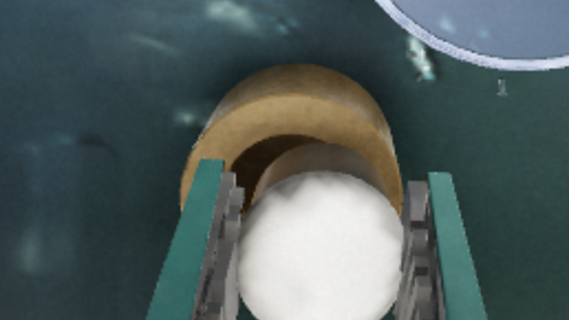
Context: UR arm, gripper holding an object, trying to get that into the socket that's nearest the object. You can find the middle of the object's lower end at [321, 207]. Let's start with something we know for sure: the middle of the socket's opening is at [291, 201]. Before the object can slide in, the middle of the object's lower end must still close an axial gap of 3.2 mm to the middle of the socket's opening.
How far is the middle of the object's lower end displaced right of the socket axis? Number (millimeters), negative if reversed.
6

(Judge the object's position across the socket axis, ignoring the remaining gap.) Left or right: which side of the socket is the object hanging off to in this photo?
right

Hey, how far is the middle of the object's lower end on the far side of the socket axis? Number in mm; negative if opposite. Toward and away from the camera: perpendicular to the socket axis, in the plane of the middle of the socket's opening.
-1

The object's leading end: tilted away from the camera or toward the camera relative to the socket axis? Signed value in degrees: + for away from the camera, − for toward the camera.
4

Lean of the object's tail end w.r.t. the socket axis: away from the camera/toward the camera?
Toward
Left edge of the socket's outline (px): [220, 195]
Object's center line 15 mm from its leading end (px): [321, 242]
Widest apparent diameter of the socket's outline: 142 px
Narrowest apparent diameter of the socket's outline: 131 px
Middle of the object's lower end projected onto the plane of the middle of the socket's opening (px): [321, 200]
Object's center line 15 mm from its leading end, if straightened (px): [319, 248]
